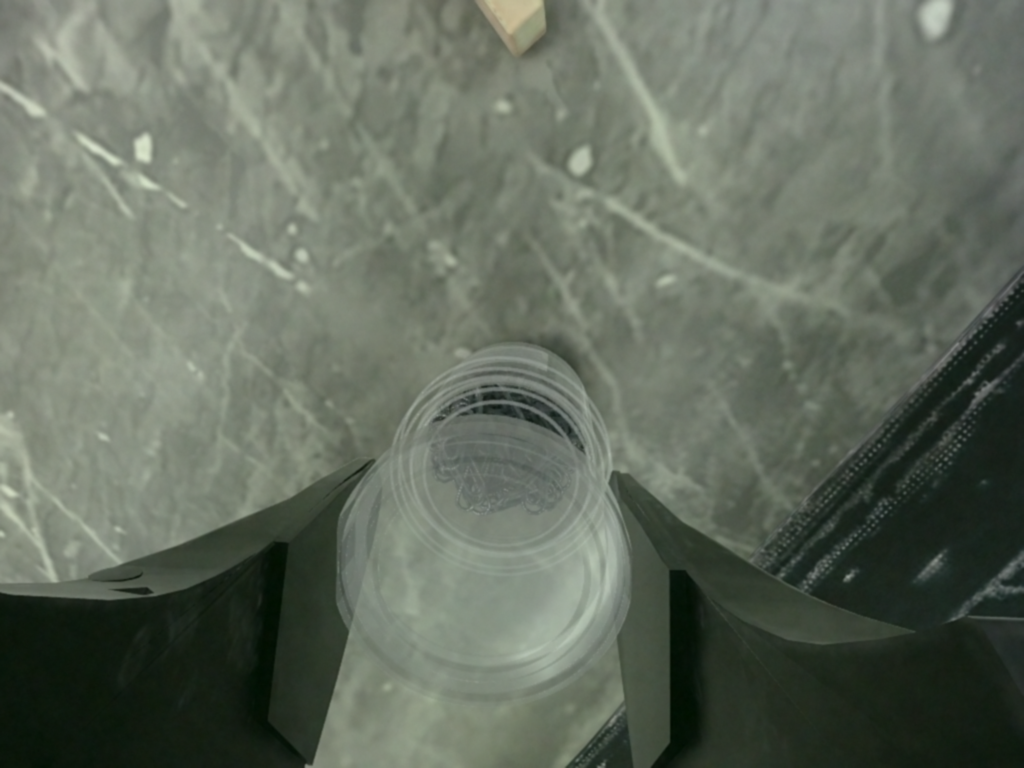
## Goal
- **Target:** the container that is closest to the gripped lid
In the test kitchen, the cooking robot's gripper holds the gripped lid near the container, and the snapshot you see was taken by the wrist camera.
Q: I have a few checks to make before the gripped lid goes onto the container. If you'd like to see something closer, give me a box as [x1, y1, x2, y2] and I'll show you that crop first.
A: [230, 258, 740, 768]
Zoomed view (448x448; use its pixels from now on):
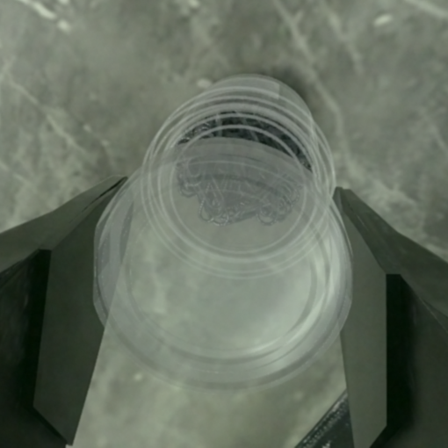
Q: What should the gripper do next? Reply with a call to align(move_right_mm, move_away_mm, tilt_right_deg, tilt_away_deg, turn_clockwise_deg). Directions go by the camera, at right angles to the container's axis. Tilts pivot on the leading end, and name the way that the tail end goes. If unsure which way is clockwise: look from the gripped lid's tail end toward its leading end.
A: align(-0.2, -2.1, -1, 3, 0)
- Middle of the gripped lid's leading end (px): (224, 254)
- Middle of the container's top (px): (237, 192)
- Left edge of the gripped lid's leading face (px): (104, 229)
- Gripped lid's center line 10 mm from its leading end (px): (220, 276)
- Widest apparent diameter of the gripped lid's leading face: 244 px
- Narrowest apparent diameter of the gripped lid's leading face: 223 px
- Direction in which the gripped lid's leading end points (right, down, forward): [0.04, -0.21, 0.98]
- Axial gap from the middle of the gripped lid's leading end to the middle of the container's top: 32.3 mm
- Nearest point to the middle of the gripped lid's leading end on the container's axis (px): (225, 246)
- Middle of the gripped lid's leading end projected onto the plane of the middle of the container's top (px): (236, 198)
